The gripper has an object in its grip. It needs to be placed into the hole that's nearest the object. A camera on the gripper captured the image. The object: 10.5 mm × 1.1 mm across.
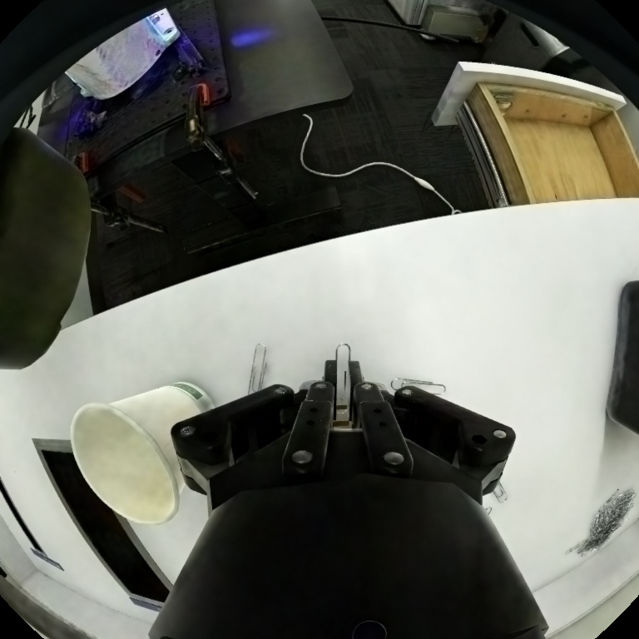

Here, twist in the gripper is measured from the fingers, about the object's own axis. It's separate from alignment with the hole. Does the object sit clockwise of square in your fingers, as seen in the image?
No
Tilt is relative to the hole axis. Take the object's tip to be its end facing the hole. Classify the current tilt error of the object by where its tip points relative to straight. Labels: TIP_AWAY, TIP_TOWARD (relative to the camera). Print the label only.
TIP_TOWARD
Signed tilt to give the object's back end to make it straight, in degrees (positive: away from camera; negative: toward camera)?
-6°
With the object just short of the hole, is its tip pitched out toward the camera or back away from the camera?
Out toward the camera
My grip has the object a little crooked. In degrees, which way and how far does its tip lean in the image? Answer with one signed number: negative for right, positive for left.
4°
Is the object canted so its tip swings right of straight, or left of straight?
Left
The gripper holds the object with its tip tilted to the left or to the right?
The tip is tilted to the left.
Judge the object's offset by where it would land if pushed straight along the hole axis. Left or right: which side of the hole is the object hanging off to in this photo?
right
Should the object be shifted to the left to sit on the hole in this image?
Yes
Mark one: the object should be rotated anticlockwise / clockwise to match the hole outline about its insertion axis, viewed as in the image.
clockwise
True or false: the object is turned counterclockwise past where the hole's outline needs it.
True
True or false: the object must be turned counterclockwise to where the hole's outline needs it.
False
